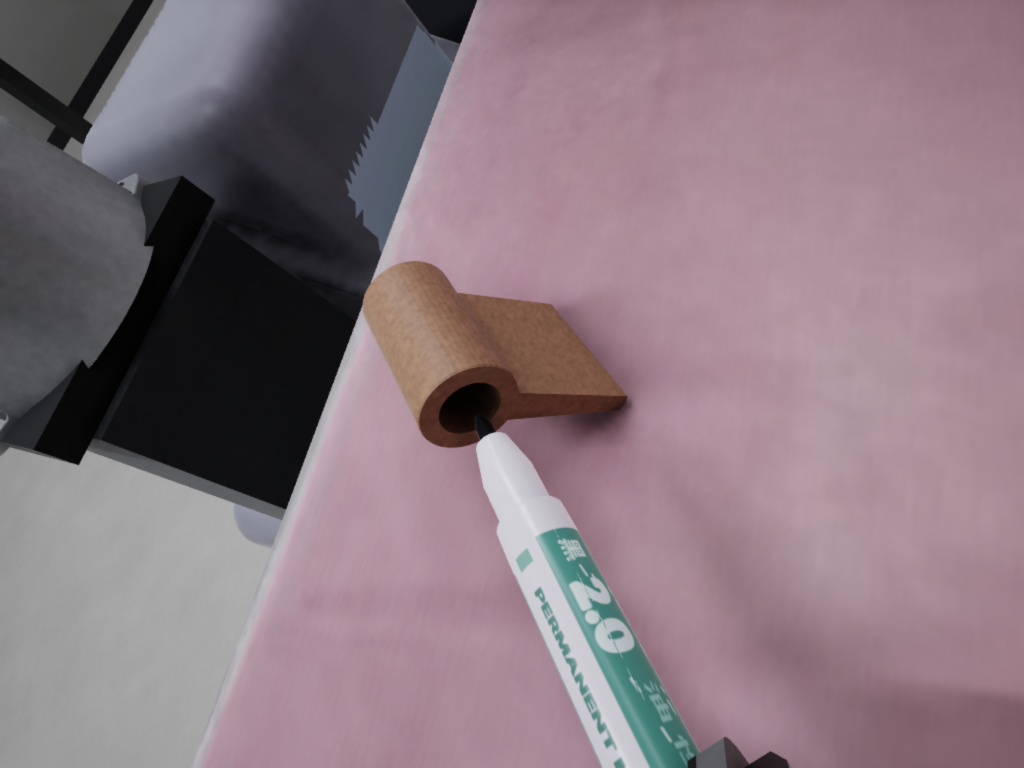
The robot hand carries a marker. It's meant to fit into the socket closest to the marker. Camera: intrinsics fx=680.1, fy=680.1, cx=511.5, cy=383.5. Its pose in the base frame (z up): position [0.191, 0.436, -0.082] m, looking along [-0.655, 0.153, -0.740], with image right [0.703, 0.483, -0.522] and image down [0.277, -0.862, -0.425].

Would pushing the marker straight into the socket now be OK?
No. Swing the marker's back end 3 degrees right, pivoting on its leading end. Then slide it straight in.
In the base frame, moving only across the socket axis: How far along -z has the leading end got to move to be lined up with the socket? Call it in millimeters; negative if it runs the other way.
-2
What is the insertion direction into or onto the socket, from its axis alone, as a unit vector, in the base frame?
[-0.90, 0.44, 0.00]
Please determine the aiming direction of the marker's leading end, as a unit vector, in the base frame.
[-0.87, 0.49, 0.01]
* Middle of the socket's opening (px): (470, 408)
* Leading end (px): (478, 416)
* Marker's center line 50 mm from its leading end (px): (568, 596)
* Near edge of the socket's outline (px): (458, 389)
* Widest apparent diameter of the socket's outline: 67 px
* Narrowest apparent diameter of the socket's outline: 44 px
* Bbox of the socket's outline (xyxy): [438, 382, 500, 433]
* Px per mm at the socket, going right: 4.1
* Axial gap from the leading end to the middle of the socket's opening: 2 mm
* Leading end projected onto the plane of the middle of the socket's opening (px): (474, 410)
